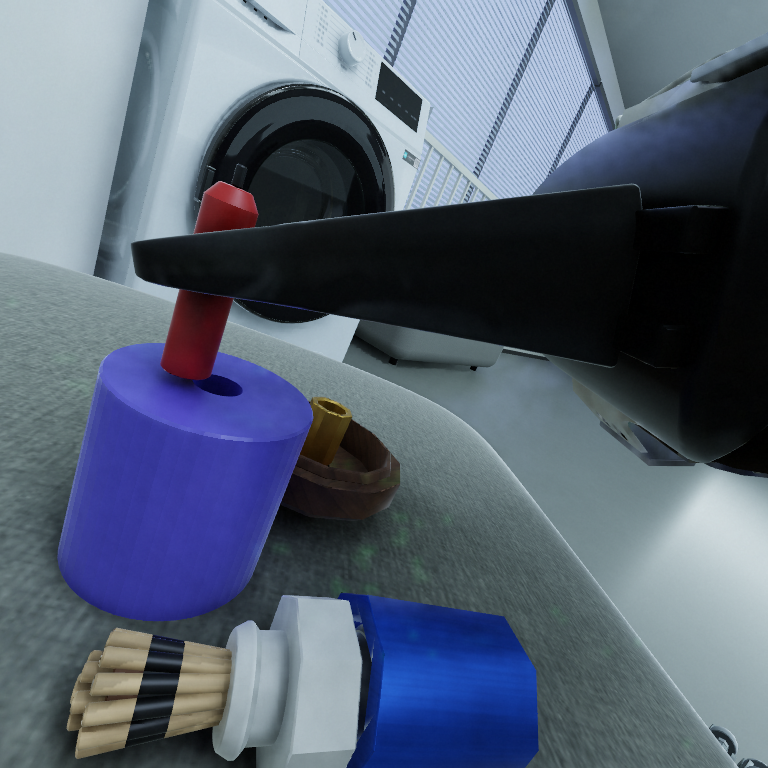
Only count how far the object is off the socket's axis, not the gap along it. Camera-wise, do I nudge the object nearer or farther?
farther
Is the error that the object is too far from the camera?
No
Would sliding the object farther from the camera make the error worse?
No
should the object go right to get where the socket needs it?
yes
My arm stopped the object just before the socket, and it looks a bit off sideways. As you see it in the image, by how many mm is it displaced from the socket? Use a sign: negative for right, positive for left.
+7.1 mm
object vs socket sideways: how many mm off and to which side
7.1 mm, left
